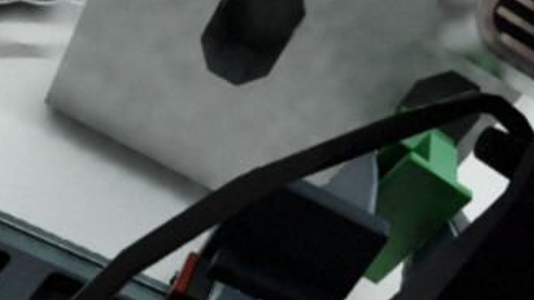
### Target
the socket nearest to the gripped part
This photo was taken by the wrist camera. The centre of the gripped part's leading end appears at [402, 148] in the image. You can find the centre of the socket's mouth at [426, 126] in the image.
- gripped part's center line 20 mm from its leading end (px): [396, 191]
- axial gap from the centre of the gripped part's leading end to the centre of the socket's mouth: 4 mm
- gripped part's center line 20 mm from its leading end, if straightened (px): [393, 192]
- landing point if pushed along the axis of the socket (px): [403, 140]
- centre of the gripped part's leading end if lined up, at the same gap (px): [425, 135]
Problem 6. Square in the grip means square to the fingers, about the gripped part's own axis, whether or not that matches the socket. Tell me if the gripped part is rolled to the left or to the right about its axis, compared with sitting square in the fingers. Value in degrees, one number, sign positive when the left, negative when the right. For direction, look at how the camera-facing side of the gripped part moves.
-7
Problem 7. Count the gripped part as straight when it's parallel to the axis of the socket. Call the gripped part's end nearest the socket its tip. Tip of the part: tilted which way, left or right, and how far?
2° to the left
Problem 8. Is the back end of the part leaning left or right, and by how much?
Right, 2°
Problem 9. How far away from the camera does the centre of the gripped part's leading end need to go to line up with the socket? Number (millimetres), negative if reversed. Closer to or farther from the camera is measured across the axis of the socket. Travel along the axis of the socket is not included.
-7
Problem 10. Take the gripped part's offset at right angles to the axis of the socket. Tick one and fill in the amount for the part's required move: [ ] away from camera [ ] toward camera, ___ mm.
Toward camera, 7 mm
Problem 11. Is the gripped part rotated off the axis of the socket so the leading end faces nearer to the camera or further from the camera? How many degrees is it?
1 degree further
